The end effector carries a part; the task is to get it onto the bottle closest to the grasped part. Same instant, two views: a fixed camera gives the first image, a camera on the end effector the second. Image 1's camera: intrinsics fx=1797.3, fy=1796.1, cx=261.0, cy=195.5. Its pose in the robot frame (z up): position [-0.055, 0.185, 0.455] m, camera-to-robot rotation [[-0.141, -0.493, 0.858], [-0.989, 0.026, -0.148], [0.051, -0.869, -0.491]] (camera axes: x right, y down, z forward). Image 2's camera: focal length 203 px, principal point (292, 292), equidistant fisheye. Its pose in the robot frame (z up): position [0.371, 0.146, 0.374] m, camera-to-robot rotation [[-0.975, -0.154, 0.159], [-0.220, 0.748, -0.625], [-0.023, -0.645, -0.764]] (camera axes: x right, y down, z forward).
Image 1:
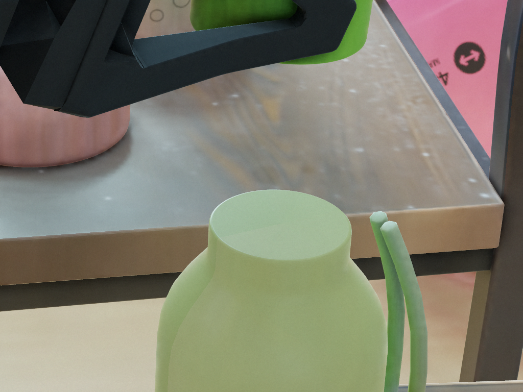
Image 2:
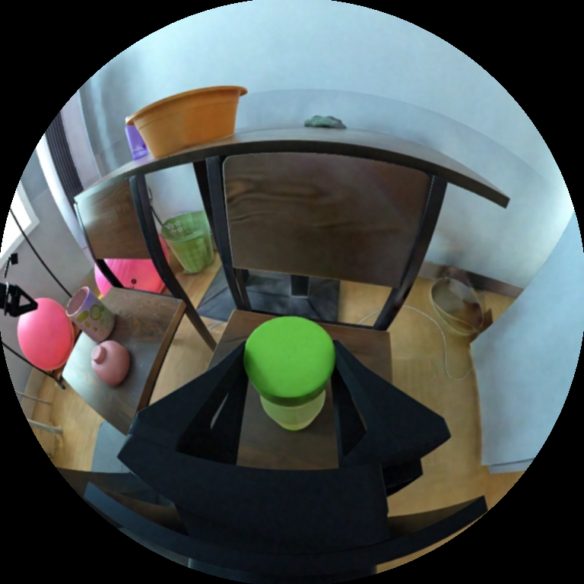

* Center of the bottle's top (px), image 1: (280, 223)
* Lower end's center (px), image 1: (277, 28)
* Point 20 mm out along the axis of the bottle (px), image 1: (284, 162)
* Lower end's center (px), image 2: (290, 368)
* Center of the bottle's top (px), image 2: (291, 385)
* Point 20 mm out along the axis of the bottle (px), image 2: (291, 379)
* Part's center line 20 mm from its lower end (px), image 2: (289, 353)
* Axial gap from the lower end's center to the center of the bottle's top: 0.0622 m
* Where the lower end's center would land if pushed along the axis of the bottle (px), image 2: (292, 390)
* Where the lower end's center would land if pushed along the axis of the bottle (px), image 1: (265, 226)
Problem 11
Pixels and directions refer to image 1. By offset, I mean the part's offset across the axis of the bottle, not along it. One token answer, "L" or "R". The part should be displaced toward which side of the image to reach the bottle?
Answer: R
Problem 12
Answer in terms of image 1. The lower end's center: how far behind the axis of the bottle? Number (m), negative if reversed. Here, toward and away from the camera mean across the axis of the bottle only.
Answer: -0.0022
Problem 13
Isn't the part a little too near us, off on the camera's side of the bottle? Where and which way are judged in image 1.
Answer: Yes
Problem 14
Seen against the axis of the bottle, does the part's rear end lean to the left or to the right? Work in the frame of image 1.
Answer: Right
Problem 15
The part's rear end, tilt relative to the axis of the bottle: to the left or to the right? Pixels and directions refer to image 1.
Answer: Right
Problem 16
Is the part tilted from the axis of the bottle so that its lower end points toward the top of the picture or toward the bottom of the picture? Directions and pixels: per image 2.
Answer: Down
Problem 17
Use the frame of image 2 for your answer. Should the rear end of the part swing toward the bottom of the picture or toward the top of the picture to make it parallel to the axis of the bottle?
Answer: Down
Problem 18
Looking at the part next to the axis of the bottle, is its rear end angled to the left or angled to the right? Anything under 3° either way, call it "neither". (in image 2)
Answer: neither
